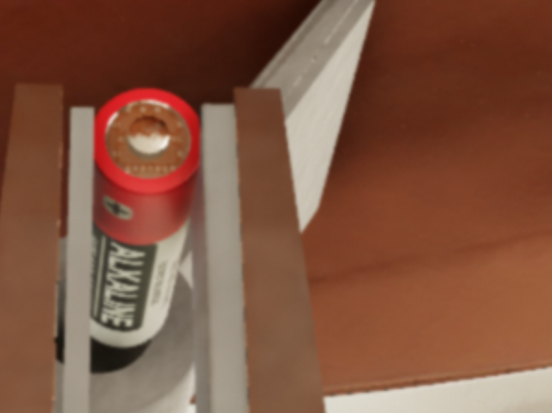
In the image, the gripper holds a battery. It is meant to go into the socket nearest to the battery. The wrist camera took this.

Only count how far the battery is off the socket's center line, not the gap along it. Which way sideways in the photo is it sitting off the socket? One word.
right
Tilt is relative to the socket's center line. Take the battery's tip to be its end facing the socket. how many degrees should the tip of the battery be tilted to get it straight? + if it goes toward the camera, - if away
+13°
